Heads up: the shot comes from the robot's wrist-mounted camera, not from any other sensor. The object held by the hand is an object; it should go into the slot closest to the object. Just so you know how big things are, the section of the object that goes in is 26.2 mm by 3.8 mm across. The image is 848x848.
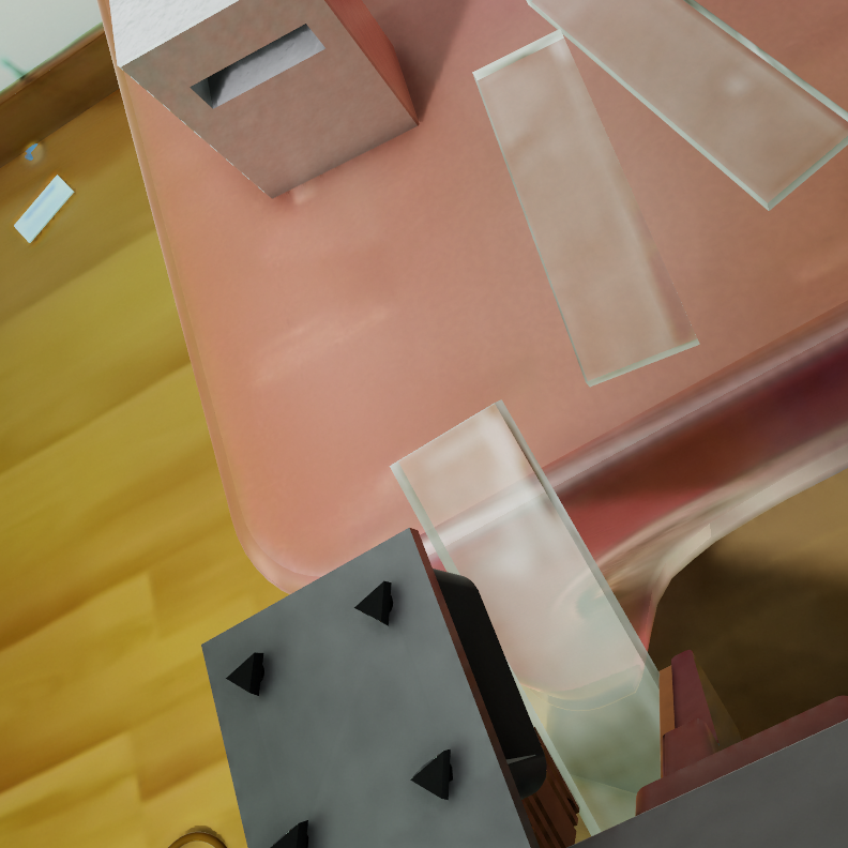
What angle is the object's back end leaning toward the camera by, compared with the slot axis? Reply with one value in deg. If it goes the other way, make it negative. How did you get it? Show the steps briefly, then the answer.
If it were straight, the object would be seen about 70° from end-on
It's seen about 88° from end-on
Its back end leans 88 - 70 = 18° away from the camera, so its leading end points toward the camera
So: -18

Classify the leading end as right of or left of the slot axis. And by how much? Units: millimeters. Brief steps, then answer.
Leading end at (444,433), slot at (257,67)
Gap along the axis ≈ 96.0 mm
Pushed straight in, it lands at (340,72)
Its miss has a component of 79.2 px right
Scale that way ≈ 4.22 px/mm
Offset = 79.2 / 4.22 = 18.8 mm
So: 18.8 mm right

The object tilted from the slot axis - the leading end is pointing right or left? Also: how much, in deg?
15° left

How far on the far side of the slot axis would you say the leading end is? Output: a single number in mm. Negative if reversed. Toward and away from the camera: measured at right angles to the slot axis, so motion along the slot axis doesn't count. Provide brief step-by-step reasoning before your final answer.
Leading end at (444,433), slot at (257,67)
Gap along the axis ≈ 96.0 mm
Pushed straight in, it lands at (340,72)
Its miss has a component of 23.5 px away from the camera
Scale that way ≈ 3.07 px/mm
Offset = 23.5 / 3.07 = 7.7 mm
So: 7.7

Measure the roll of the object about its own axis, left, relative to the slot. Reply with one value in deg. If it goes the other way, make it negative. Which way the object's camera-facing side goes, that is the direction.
13

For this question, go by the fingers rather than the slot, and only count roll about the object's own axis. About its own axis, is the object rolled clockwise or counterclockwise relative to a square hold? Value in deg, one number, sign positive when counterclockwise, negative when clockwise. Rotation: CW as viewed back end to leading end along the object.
12
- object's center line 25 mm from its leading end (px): (511,550)
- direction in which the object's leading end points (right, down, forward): [-0.50, -0.85, 0.16]
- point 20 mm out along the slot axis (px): (272,132)
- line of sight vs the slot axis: 45°
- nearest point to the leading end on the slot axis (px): (343,445)
